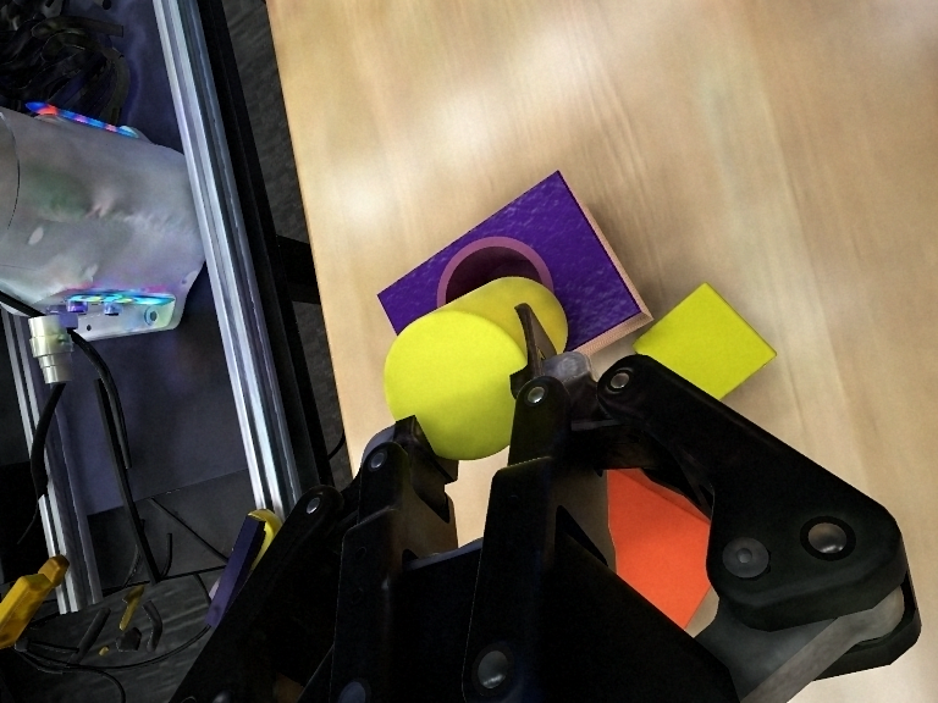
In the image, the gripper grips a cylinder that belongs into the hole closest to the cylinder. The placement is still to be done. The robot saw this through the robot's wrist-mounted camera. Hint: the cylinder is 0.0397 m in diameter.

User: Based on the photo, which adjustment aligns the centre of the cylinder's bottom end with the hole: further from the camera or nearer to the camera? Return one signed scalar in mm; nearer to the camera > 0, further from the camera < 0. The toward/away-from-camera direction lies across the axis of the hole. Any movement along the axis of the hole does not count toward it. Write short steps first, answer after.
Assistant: Leading end at (514, 329), hole at (493, 298)
Gap along the axis ≈ 6.2 mm
Pushed straight in, it lands at (519, 329)
Its miss has a component of 32.1 px nearer to the camera
Scale that way ≈ 2.44 px/mm
Offset = 32.1 / 2.44 = 13.2 mm
Answer: -13.2
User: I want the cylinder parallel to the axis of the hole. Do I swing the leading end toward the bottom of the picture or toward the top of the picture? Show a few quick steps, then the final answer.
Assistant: Leading end at (514, 329)
50 mm back along its center line: (481, 362)
If it were straight, that would be at (462, 322)
The difference has a component of 35.6 px toward the bottom of the picture
At about 3.4 px/mm, that's 35.6 / 3.4 = 10.5 mm
Its back end leans asin(10.5 / 50) = 12° that way, so its leading end points toward the top of the picture
Answer: down
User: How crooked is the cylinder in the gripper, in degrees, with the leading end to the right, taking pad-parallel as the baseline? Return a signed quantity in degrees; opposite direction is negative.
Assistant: 1
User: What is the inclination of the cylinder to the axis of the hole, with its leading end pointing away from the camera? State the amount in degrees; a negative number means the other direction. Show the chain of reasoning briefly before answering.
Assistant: Leading end at (514, 329)
50 mm back along its center line: (481, 362)
If it were straight, that would be at (462, 322)
The difference has a component of 23.6 px nearer to the camera
At about 3.16 px/mm, that's 23.6 / 3.16 = 7.5 mm
Its back end leans asin(7.5 / 50) = 9° that way, so its leading end points further from the camera
Answer: 9
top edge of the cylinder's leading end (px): (523, 276)
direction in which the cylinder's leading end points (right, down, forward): [0.27, -0.23, 0.93]
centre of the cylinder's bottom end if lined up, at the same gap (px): (487, 297)
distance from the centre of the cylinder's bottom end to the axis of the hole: 16.5 mm
